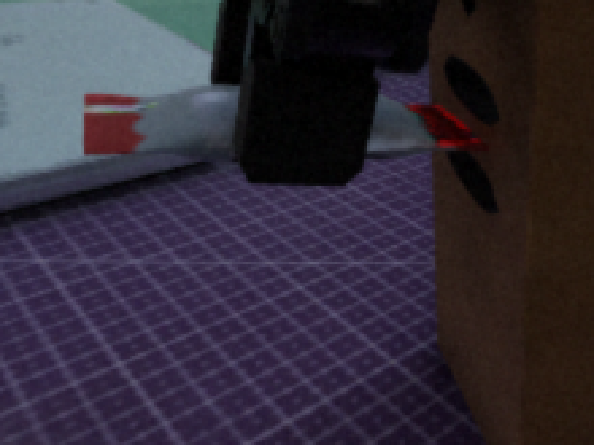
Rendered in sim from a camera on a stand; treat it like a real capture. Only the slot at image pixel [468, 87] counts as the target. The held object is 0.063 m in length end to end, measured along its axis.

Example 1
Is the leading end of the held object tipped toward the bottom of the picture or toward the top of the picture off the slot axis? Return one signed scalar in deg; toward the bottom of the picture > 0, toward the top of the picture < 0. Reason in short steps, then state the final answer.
Leading end at [463, 126]
50 mm back along its center line: [179, 124]
If it were straight, that would be at [182, 160]
The difference has a component of 36.7 px toward the top of the picture
At about 5.96 px/mm, that's 36.7 / 5.96 = 6.2 mm
Its rear end leans asin(6.2 / 50) = 7° that way, so its leading end points toward the bottom of the picture
So: 7
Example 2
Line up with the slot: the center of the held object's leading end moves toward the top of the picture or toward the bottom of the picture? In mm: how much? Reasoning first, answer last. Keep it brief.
Leading end at [463, 126], slot at [468, 87]
Gap along the axis ≈ 1.3 mm
Pushed straight in, it lands at [469, 125]
Its miss has a component of 37.7 px toward the bottom of the picture
Scale that way ≈ 4.86 px/mm
Offset = 37.7 / 4.86 = 7.8 mm
So: 7.8 mm up
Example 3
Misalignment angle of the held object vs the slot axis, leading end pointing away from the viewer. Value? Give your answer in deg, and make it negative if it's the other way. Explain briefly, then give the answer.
If it were straight, the held object would be seen about 73° from end-on
It's seen about 66° from end-on
Its rear end leans 73 - 66 = 7° toward the viewer, so its leading end points away from the viewer
So: 7
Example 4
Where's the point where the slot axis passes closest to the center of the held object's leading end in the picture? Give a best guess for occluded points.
[462, 88]
